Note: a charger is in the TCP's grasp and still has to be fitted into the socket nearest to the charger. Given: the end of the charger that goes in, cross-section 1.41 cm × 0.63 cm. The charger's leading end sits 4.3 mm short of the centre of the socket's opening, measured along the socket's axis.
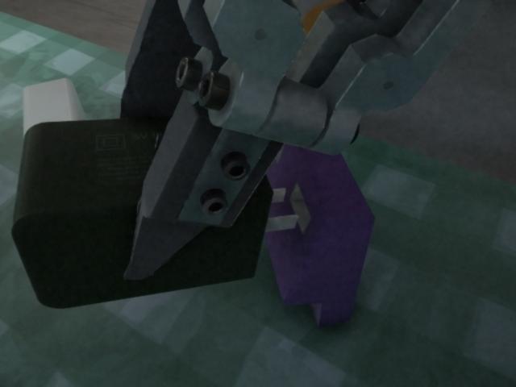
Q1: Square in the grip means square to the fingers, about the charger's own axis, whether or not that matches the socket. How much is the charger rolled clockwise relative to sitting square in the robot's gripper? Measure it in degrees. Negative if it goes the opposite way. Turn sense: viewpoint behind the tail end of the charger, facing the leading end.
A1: -1
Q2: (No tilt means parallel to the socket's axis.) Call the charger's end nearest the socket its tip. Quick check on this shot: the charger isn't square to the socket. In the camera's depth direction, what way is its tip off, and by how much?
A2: Toward the camera, 2°
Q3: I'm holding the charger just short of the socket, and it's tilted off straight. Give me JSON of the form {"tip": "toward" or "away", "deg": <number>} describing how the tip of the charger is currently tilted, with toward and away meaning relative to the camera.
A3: {"tip": "toward", "deg": 2}
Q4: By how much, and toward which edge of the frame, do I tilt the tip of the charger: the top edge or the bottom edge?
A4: 8° toward the bottom edge
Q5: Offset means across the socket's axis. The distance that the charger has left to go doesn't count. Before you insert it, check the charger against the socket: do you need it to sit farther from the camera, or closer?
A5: Farther
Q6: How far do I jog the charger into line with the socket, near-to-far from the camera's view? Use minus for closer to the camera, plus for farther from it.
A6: +1.7 mm
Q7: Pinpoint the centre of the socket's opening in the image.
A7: (299, 207)
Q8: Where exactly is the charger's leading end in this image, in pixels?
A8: (290, 207)
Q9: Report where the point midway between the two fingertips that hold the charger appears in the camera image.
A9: (131, 224)
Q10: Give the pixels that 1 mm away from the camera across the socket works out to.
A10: 1.2
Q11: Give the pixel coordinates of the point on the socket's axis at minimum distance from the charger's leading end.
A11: (288, 207)
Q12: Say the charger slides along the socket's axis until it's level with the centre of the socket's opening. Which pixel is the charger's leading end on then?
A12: (301, 208)
